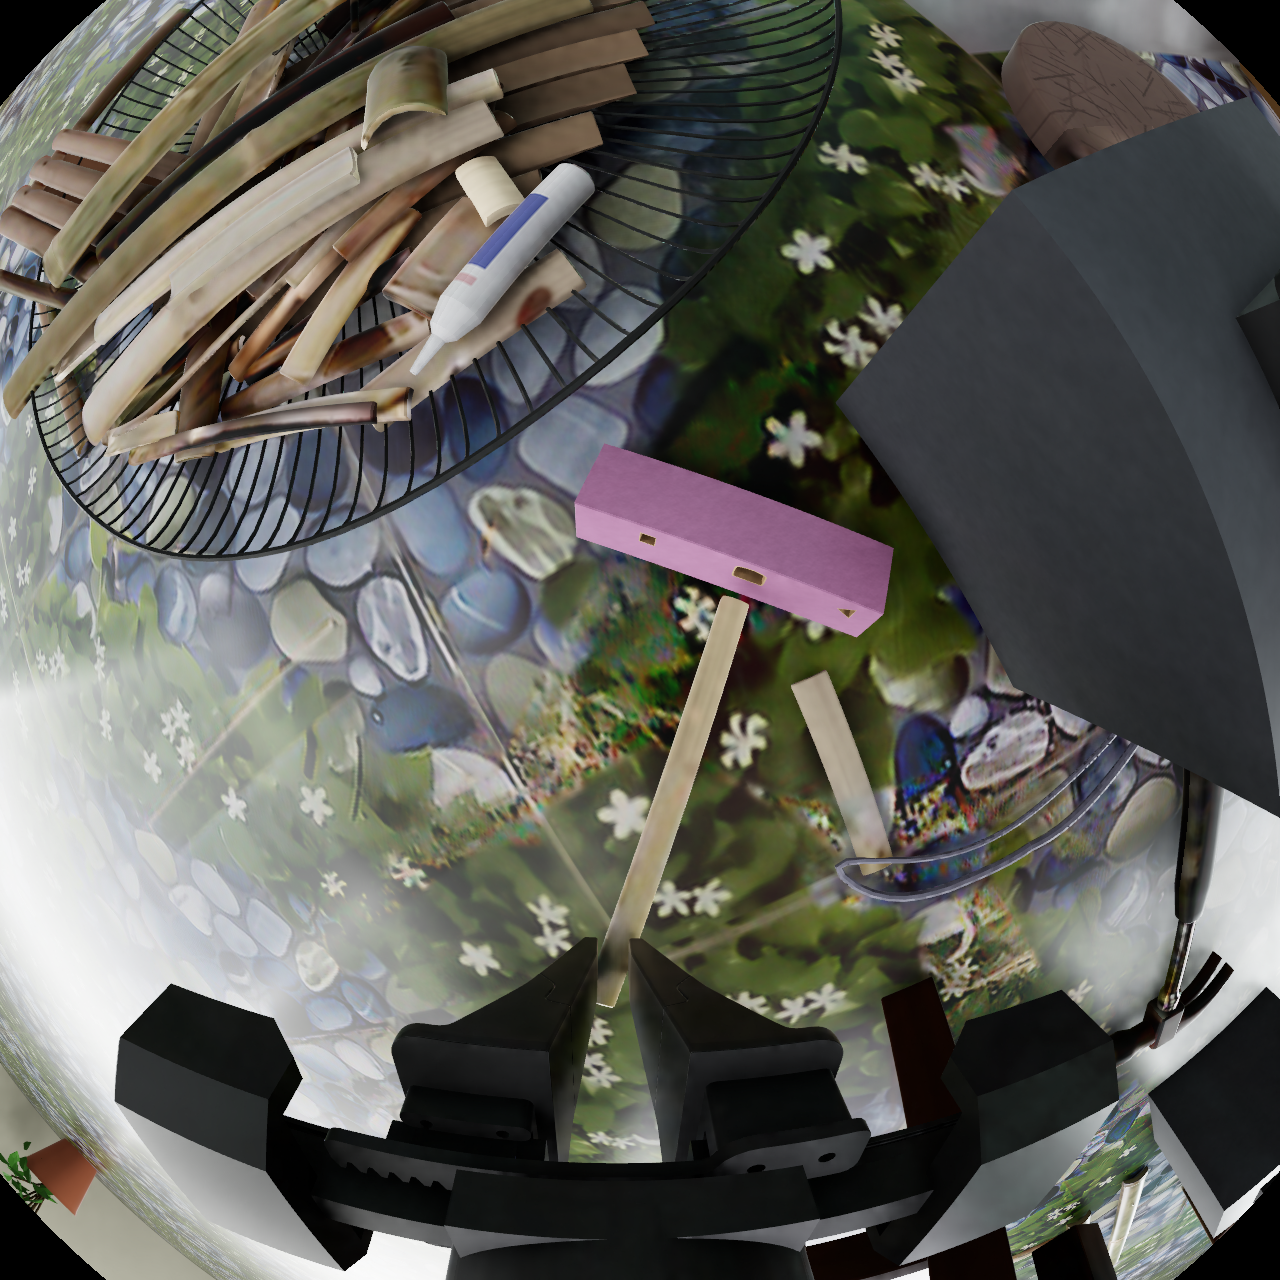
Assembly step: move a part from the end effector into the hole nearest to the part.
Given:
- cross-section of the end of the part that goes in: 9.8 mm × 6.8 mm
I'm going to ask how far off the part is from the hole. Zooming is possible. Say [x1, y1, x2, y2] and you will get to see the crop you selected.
[650, 530, 830, 710]
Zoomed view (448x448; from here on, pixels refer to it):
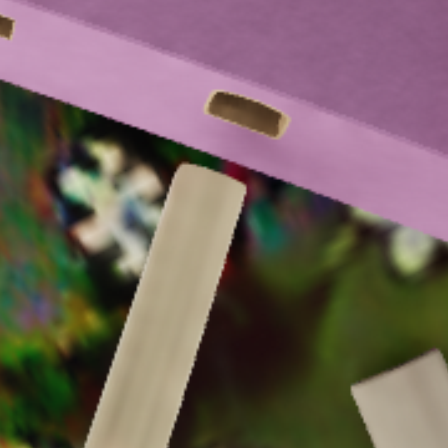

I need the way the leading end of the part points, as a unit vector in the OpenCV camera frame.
[0.33, -0.88, 0.35]

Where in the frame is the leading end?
(212,177)

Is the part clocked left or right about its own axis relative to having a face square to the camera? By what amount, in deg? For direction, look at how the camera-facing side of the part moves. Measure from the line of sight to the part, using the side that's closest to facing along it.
7° right

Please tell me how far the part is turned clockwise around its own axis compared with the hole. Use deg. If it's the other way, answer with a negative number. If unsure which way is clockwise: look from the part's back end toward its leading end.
1

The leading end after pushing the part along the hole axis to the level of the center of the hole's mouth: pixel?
(226,129)

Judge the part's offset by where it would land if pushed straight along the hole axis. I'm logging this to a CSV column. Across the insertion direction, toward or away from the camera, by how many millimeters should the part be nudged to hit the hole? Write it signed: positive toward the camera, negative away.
6

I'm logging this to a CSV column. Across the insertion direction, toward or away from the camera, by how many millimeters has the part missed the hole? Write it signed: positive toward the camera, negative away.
-6

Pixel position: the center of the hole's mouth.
(247,113)

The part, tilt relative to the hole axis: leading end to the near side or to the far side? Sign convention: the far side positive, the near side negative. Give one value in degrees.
0

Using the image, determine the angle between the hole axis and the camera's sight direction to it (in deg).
60

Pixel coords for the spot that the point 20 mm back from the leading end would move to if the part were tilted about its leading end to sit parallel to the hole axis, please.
(171,307)

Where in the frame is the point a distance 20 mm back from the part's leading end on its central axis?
(172,307)
